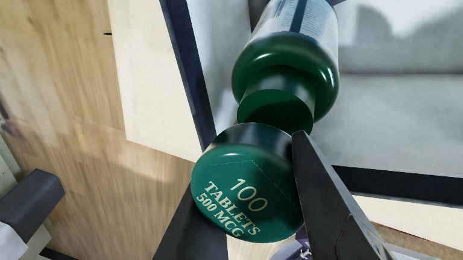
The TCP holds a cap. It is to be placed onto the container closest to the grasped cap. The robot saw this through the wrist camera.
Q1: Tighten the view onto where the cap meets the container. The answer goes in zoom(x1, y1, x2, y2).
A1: zoom(180, 30, 390, 240)
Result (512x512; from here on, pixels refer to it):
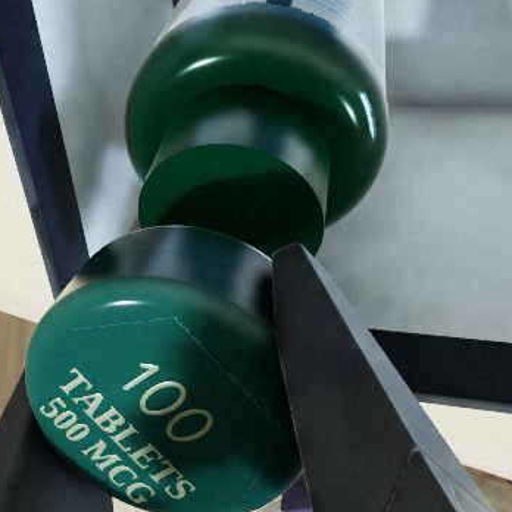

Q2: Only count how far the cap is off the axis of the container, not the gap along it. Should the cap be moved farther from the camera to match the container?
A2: No

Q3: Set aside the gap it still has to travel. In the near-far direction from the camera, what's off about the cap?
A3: It's too far from the camera.

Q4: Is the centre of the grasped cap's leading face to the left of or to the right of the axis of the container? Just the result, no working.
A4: Left

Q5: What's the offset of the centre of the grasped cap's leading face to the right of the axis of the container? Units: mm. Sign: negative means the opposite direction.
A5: -1

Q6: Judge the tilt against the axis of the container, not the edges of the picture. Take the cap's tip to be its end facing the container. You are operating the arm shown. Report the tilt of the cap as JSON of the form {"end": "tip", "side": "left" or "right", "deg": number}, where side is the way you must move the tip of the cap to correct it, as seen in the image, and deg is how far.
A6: {"end": "tip", "side": "left", "deg": 4}

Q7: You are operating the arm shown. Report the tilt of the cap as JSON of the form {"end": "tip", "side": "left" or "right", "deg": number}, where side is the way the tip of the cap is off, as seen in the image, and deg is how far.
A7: {"end": "tip", "side": "right", "deg": 4}

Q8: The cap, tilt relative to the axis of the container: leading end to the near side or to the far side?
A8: Far side

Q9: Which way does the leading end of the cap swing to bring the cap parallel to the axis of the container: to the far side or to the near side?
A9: Near side
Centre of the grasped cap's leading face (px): x=189, y=339
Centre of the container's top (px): x=227, y=223
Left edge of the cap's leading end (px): x=69, y=301
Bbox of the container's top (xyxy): [137, 143, 323, 290]
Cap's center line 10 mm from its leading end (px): x=172, y=379
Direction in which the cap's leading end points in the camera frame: [0.31, -0.44, 0.84]
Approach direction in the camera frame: [0.27, -0.64, 0.72]
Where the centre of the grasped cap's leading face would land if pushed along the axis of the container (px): x=212, y=254
